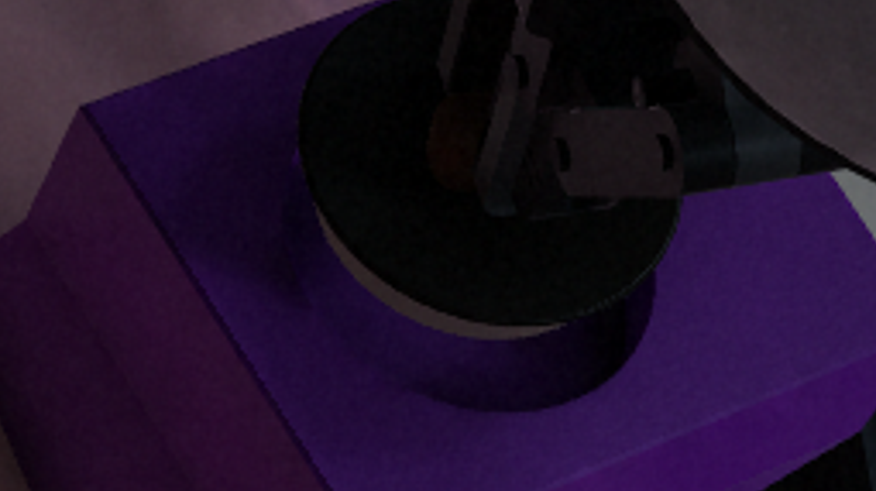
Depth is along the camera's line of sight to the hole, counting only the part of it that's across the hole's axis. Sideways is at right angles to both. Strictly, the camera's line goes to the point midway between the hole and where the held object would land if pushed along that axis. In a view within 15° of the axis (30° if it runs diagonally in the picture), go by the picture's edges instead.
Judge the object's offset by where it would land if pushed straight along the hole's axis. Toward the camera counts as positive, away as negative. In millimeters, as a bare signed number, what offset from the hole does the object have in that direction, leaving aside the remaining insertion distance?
2.8

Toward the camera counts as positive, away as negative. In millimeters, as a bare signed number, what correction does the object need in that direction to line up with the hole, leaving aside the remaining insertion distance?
-2.8

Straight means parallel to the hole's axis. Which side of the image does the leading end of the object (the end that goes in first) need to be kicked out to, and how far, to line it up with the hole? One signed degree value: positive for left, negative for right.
3°

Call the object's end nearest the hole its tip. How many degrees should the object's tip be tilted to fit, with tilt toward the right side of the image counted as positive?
-3°

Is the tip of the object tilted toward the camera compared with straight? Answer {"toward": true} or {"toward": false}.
{"toward": false}

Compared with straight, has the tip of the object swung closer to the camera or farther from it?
farther

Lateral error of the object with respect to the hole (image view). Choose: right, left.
Left
